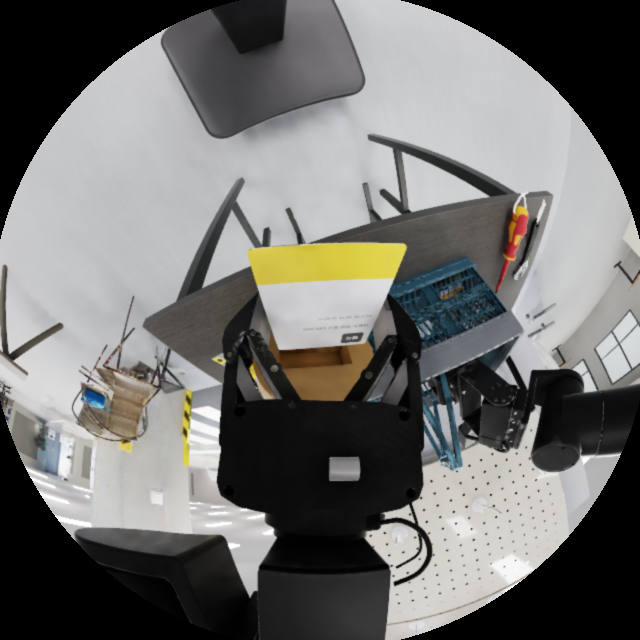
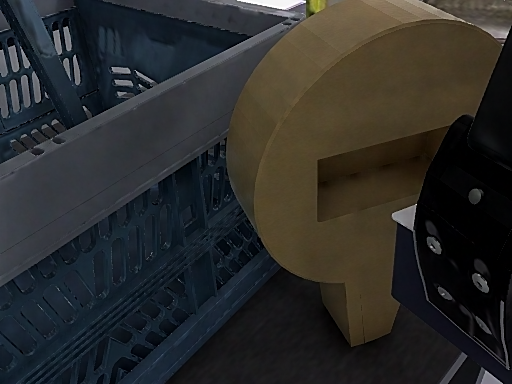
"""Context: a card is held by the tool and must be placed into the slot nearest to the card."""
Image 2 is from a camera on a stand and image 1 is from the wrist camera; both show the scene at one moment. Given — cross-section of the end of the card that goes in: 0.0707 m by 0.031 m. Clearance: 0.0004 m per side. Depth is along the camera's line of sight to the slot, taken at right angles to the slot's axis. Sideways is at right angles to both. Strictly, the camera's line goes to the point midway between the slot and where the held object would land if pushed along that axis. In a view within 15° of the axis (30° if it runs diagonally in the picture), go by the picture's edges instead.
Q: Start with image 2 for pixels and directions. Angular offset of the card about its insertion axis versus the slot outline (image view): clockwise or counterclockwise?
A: clockwise
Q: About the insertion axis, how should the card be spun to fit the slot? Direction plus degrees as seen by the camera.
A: CCW 3°
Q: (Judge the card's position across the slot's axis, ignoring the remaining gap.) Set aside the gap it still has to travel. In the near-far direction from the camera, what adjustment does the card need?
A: Move it farther from the camera.
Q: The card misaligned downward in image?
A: No
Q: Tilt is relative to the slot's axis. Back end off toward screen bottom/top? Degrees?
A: Toward screen top, 12°
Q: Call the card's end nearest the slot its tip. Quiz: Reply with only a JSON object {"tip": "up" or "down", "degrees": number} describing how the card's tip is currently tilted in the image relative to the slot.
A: {"tip": "down", "degrees": 12}
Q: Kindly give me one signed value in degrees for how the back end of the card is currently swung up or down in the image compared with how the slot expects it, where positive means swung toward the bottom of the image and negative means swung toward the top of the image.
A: -12°
